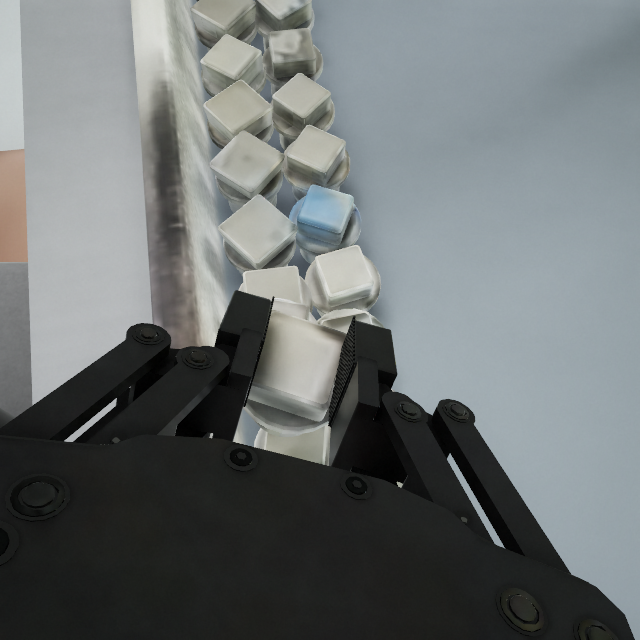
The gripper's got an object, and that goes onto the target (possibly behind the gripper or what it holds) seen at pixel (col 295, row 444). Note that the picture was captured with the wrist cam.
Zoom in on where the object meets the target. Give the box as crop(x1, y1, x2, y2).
crop(200, 320, 400, 520)
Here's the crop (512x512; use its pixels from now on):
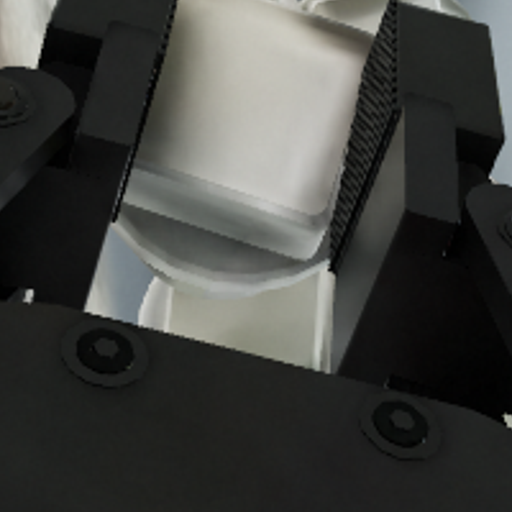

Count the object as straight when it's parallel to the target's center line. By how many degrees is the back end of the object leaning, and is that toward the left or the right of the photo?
7°, toward the right.

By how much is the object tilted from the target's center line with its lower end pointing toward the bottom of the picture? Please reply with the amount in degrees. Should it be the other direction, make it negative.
5

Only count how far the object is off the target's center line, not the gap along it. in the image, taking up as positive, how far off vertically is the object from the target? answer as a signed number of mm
+4.8 mm

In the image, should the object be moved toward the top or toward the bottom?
Bottom
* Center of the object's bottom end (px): (218, 209)
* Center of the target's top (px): (244, 318)
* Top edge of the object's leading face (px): (219, 120)
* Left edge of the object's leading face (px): (121, 204)
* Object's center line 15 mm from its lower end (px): (235, 152)
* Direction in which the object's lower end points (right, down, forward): [-0.15, 0.47, 0.87]

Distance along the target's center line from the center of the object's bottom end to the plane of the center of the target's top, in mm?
Unclear when looking along the axis: probably 14 to 34 mm. A side view would help.
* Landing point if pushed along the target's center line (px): (225, 277)
